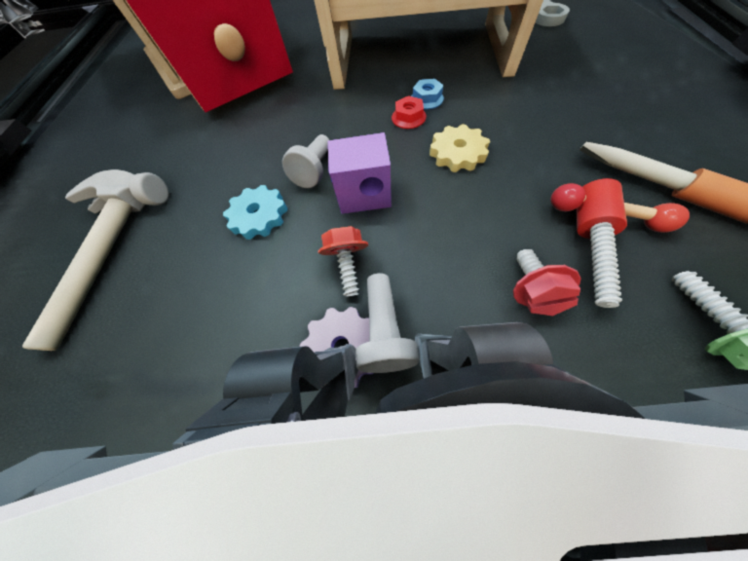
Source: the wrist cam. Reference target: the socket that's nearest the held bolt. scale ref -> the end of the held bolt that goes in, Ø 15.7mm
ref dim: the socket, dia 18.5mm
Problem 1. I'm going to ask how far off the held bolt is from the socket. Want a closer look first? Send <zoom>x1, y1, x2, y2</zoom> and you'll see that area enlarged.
<zoom>220, 100, 490, 370</zoom>
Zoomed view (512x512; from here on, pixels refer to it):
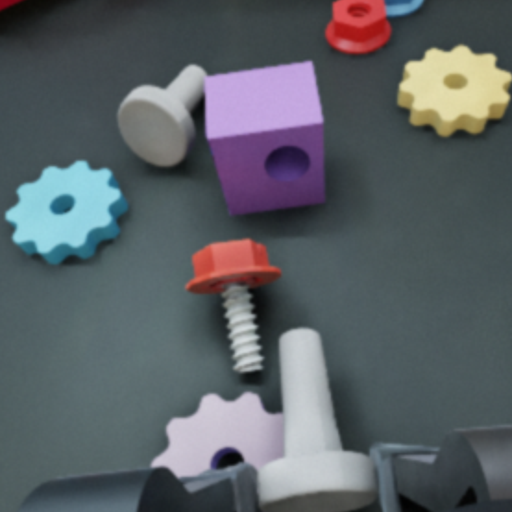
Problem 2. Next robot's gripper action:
Tilt the held bolt's rear end 7.0° to the far side, pivoting on its leading end. Shift the held bolt 3.7 mm right and 4.1 mm to the near side. Then push it straight in.
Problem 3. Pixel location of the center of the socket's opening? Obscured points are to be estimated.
(287, 164)
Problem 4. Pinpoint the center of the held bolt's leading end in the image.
(299, 339)
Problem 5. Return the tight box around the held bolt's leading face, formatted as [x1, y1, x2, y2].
[278, 327, 320, 350]
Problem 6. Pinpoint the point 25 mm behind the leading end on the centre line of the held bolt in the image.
(307, 406)
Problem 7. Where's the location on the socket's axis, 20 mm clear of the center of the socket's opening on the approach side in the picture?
(292, 202)
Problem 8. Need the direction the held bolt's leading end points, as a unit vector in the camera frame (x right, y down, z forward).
[-0.09, -0.85, 0.52]
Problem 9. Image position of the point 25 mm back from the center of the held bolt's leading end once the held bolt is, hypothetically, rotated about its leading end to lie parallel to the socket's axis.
(308, 409)
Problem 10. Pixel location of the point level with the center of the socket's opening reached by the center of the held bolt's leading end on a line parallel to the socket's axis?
(279, 173)
